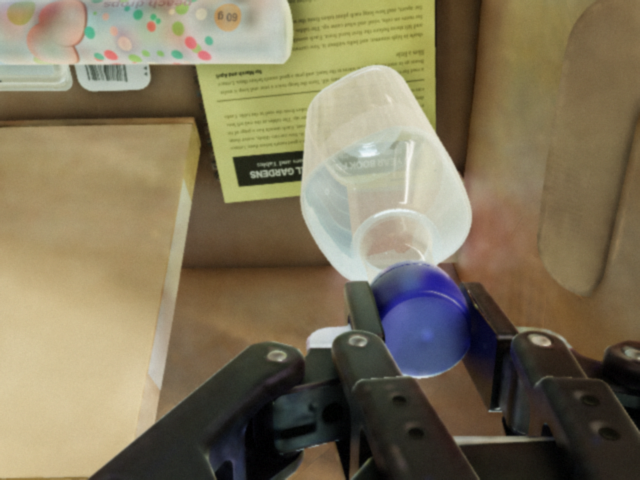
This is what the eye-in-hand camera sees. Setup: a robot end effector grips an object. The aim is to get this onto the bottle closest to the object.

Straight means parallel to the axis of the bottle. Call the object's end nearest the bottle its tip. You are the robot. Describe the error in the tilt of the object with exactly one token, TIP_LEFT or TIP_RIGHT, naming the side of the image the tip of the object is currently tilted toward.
TIP_LEFT

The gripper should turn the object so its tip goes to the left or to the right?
So the tip goes to the right.

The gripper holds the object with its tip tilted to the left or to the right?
The tip is tilted to the left.

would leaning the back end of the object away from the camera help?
yes

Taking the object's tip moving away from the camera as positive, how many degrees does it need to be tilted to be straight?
-7°

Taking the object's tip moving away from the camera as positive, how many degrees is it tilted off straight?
7°
